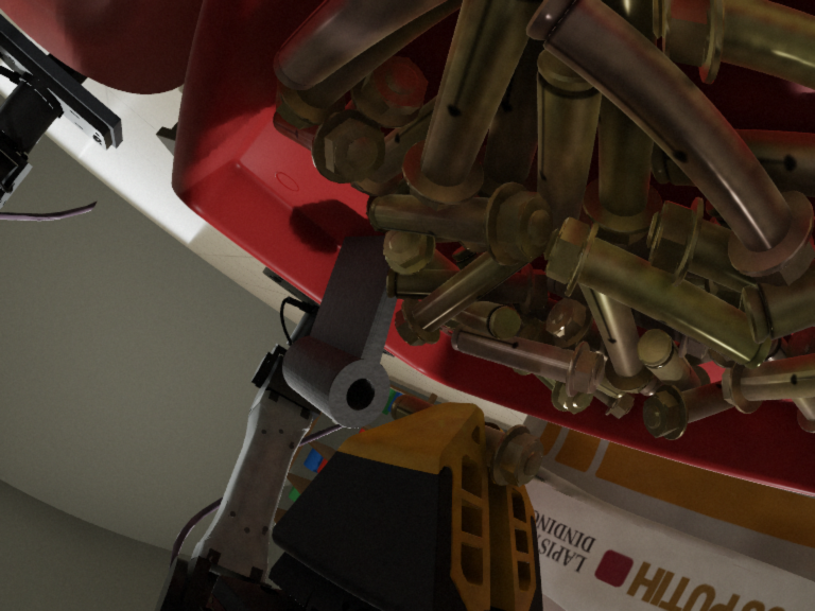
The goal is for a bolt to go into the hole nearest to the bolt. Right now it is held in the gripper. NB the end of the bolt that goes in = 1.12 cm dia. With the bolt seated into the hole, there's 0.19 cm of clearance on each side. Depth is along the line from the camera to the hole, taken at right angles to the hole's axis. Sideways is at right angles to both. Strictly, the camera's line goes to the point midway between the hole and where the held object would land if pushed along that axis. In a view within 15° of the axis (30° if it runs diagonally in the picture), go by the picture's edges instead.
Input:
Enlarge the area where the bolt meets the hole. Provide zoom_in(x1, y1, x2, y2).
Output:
zoom_in(320, 340, 430, 450)
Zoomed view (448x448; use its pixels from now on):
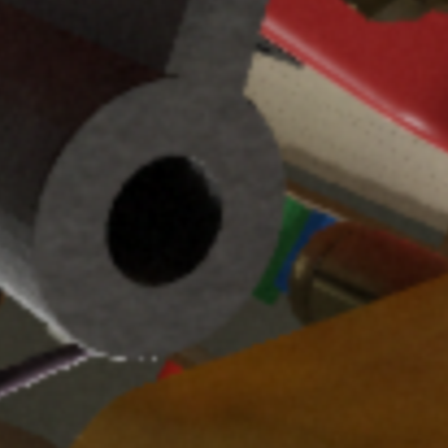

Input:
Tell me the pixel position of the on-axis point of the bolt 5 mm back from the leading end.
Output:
(365, 291)

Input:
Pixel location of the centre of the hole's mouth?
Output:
(165, 221)

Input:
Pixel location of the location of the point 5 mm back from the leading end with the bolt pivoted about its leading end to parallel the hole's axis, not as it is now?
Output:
(365, 293)

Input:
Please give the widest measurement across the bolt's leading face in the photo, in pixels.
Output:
117 px

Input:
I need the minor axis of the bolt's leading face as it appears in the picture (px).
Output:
85 px

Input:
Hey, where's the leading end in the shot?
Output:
(330, 275)

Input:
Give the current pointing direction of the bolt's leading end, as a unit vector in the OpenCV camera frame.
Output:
[-0.63, -0.09, 0.77]

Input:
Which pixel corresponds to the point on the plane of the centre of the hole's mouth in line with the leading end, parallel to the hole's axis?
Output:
(152, 181)

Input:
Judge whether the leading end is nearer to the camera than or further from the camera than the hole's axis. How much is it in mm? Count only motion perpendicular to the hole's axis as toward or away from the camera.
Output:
nearer, 4.2 mm

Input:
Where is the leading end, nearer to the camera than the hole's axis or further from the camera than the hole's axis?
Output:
nearer
